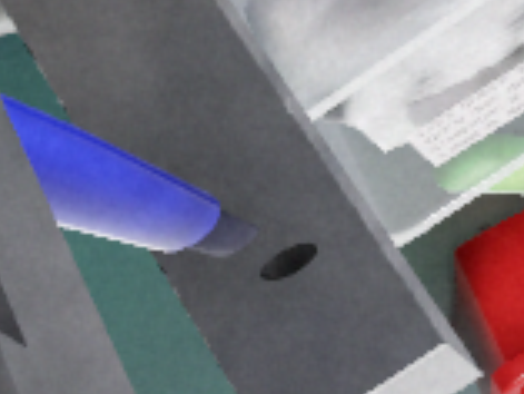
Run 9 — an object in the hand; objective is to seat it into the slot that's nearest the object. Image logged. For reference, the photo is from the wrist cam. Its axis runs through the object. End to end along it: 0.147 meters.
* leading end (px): (241, 242)
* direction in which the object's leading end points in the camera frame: [0.39, 0.13, 0.91]
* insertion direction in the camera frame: [0.36, 0.22, 0.91]
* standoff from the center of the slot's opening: 10 mm
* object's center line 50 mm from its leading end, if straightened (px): (99, 143)
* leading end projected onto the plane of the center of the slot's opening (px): (263, 258)
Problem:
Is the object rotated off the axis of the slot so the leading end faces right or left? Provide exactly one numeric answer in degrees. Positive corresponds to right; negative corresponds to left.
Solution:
+2
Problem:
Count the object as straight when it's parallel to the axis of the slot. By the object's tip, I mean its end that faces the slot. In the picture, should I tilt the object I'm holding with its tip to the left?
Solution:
Yes
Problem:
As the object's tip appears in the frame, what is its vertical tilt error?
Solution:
Tip tilted up
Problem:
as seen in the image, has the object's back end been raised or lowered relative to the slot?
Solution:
it's been lowered.
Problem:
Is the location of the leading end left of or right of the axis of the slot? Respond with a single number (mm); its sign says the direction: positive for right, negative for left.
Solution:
-4
